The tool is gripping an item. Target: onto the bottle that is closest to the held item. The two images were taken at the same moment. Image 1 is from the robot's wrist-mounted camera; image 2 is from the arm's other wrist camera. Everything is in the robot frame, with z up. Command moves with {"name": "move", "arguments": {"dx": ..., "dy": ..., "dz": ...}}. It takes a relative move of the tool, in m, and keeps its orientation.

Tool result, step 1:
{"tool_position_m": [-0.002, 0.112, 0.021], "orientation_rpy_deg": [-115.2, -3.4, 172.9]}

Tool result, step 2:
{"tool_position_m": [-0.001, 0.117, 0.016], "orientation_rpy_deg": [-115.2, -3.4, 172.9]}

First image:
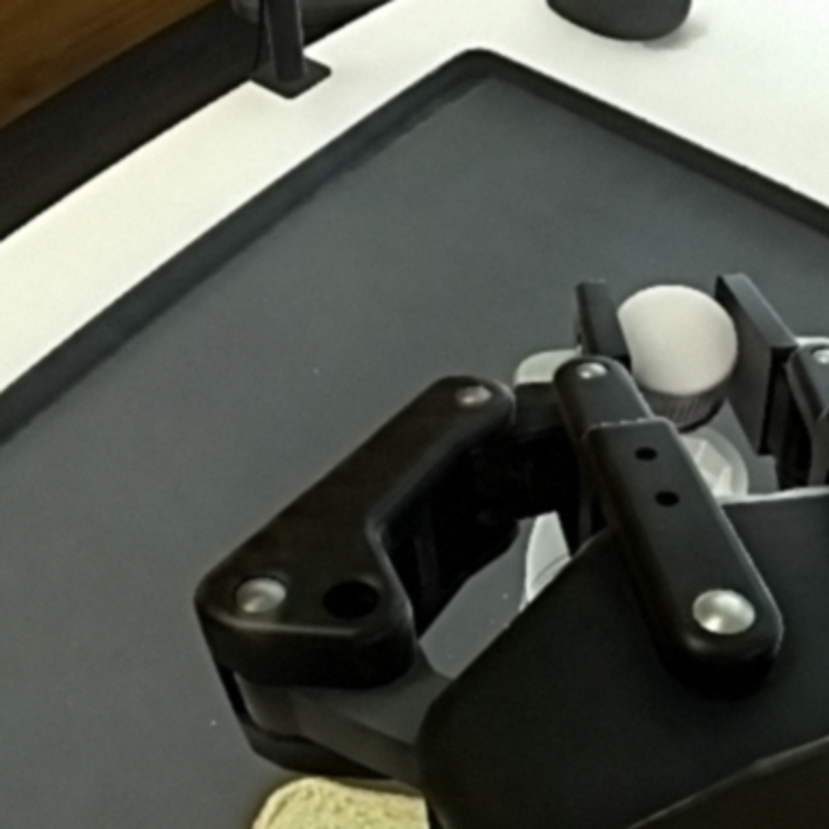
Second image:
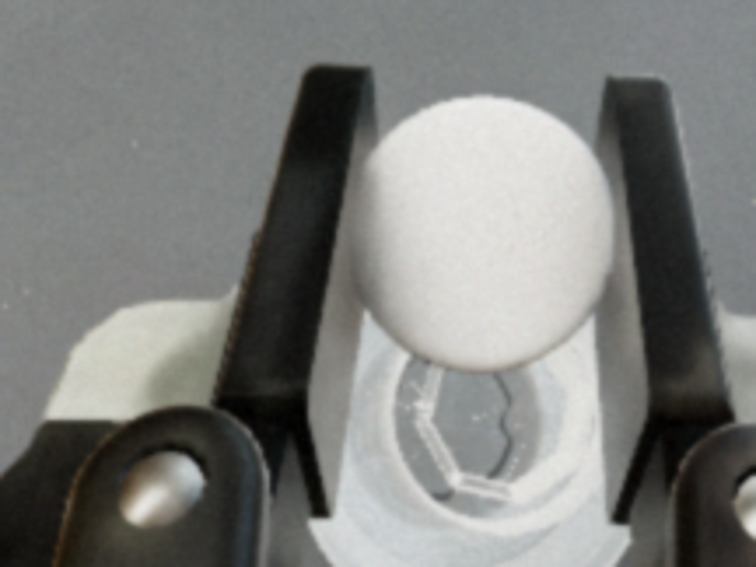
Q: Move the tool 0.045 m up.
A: {"name": "move", "arguments": {"dx": 0.000, "dy": 0.000, "dz": 0.045}}
